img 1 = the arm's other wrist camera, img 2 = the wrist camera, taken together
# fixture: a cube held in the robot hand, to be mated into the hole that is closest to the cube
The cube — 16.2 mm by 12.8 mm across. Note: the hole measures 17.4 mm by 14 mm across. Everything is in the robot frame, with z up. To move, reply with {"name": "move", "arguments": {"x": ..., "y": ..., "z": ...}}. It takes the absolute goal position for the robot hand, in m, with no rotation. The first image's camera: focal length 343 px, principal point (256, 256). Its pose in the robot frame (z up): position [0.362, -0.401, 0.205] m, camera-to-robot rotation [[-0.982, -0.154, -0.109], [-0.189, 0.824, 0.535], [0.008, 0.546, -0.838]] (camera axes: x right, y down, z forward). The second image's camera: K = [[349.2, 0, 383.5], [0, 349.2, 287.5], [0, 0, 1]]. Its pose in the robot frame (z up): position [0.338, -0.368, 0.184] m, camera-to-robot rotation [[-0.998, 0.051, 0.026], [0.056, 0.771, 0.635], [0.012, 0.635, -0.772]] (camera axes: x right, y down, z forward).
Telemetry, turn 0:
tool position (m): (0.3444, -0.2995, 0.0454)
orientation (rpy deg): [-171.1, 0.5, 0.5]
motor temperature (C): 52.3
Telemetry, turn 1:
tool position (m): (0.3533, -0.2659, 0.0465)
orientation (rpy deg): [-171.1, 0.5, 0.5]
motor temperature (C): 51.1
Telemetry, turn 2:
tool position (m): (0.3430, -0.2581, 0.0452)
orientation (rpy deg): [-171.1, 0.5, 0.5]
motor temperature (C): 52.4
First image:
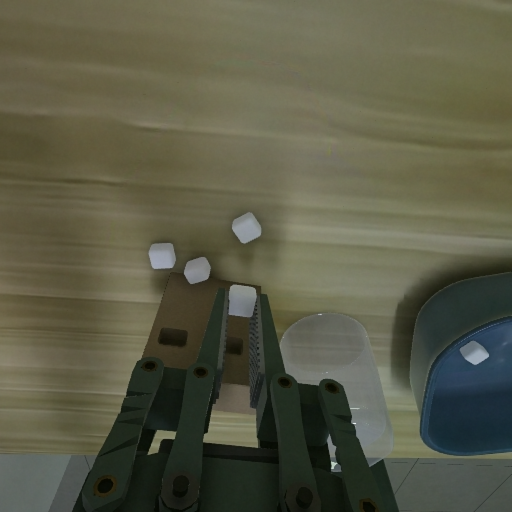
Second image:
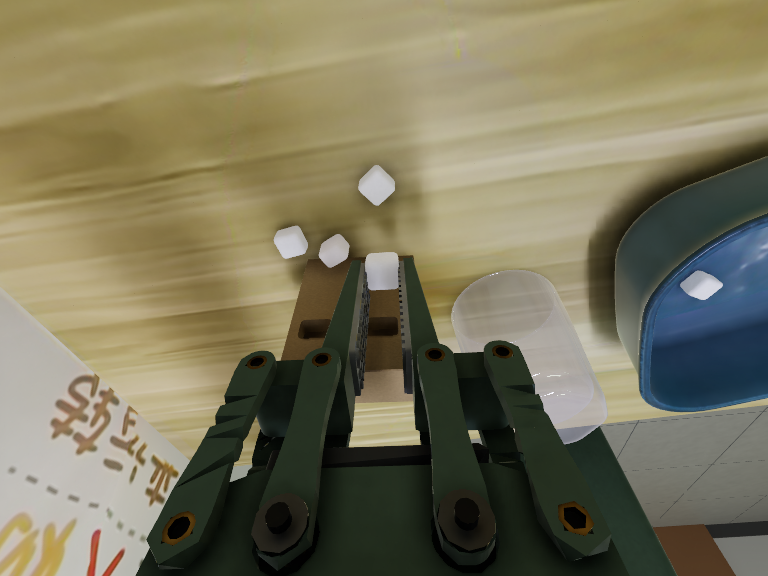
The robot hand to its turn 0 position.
{"name": "move", "arguments": {"x": 0.3444, "y": -0.2995, "z": 0.0454}}

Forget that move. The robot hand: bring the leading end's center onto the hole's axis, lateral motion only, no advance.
{"name": "move", "arguments": {"x": 0.3449, "y": -0.2581, "z": 0.0521}}
